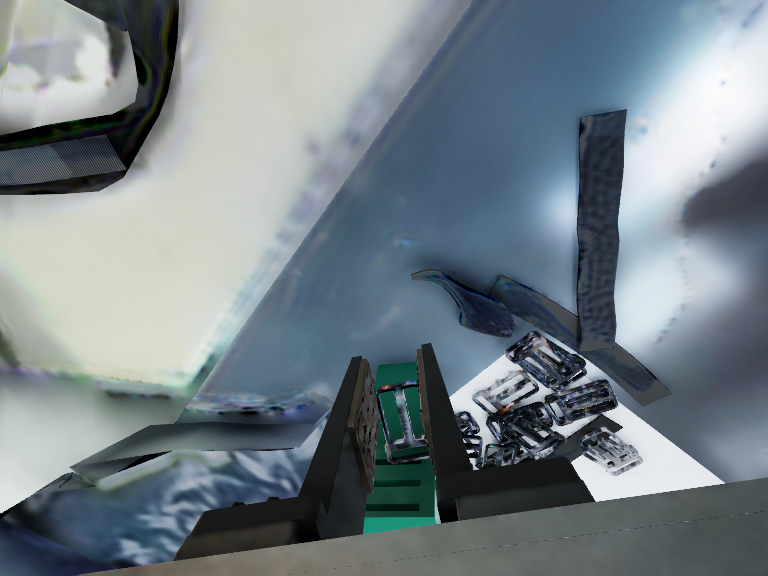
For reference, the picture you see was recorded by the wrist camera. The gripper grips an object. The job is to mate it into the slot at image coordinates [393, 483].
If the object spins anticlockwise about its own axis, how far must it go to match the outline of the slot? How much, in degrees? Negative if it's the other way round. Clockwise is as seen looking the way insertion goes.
-9
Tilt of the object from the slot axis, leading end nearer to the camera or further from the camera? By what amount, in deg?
Nearer, 13°
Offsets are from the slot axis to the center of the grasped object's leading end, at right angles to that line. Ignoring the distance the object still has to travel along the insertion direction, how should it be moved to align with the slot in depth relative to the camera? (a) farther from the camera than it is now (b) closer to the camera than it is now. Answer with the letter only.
b
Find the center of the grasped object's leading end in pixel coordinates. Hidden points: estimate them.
(414, 459)
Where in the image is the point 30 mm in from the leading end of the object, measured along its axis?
(399, 397)
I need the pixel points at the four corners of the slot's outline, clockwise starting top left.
(368, 480), (420, 479), (420, 486), (367, 487)
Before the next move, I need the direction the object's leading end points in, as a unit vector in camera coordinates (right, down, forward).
[0.22, 0.94, 0.26]
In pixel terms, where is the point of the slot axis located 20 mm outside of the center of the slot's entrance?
(384, 451)
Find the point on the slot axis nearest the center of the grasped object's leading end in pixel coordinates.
(391, 475)
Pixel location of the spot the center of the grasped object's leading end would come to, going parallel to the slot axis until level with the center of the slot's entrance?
(416, 467)
